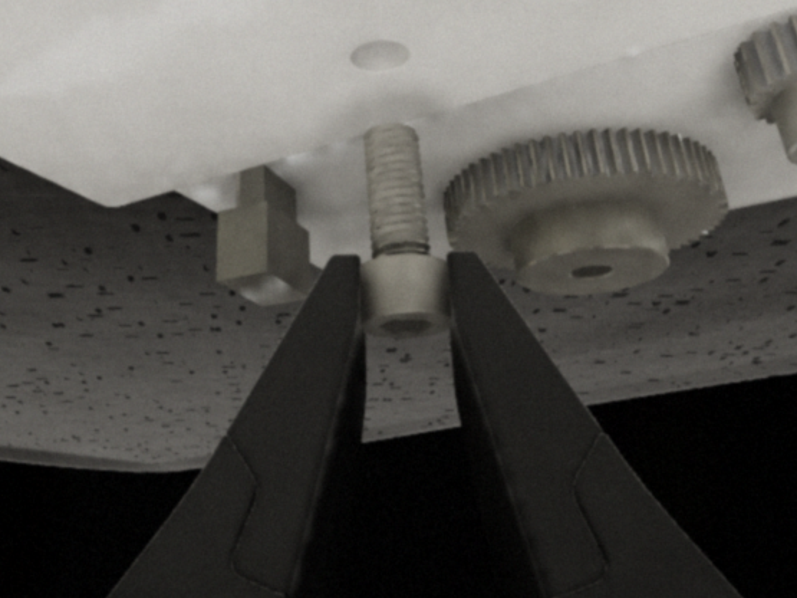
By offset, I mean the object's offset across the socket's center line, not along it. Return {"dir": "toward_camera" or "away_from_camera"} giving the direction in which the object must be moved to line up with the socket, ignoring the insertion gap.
{"dir": "toward_camera"}

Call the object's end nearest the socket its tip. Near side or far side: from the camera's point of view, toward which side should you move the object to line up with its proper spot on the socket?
Near side

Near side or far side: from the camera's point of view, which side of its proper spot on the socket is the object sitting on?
Far side

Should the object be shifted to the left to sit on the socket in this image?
Yes

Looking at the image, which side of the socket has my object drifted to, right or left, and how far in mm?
Right, 0.6 mm
